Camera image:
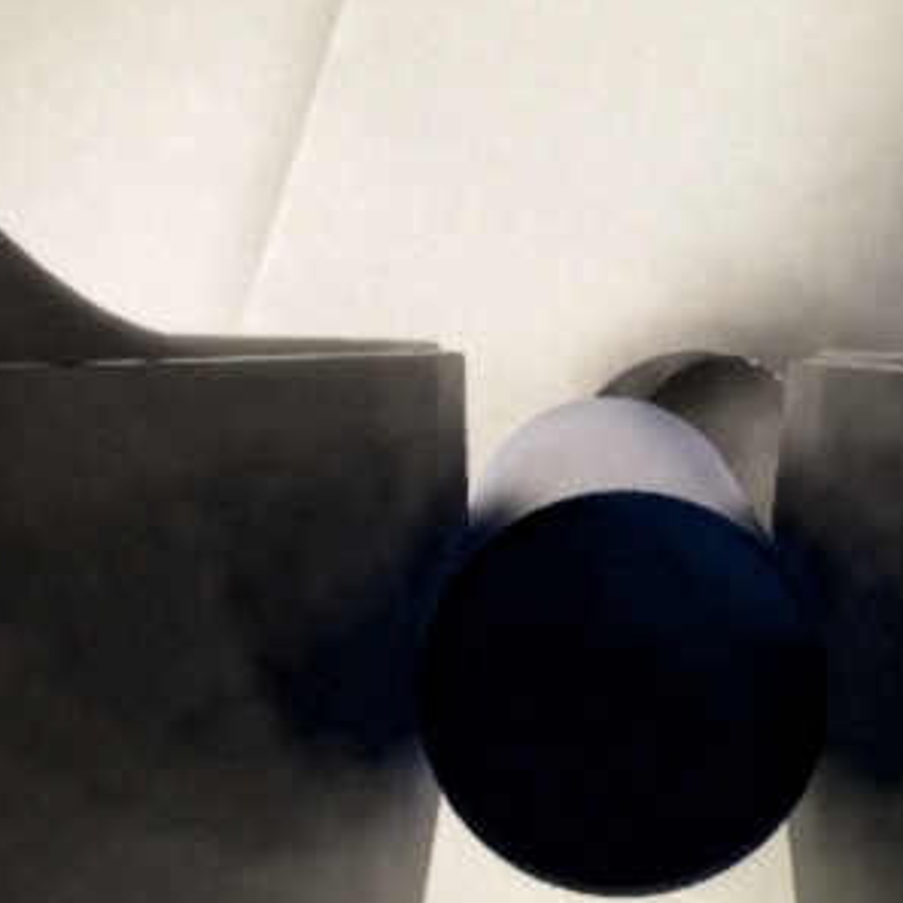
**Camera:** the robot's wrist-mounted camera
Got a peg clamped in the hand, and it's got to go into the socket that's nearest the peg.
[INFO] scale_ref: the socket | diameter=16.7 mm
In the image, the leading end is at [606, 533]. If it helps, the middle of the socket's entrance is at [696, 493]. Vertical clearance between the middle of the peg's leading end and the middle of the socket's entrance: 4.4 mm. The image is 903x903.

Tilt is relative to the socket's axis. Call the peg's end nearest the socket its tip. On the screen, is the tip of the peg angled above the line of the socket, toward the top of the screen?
Yes

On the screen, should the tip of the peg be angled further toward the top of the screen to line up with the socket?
No

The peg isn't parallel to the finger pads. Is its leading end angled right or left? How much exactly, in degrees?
left, 1°

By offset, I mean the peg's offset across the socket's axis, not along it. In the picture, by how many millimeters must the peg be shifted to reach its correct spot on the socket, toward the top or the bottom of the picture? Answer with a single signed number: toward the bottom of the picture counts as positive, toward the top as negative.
-2 mm

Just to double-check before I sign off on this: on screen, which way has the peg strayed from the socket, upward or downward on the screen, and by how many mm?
Downward, 2 mm
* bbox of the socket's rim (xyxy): [560, 352, 836, 634]
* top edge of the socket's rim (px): [696, 351]
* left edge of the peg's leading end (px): [468, 535]
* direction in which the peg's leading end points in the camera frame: [0.02, -0.12, 0.99]
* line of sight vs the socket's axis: 13°
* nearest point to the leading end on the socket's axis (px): [679, 497]
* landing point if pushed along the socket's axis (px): [625, 528]
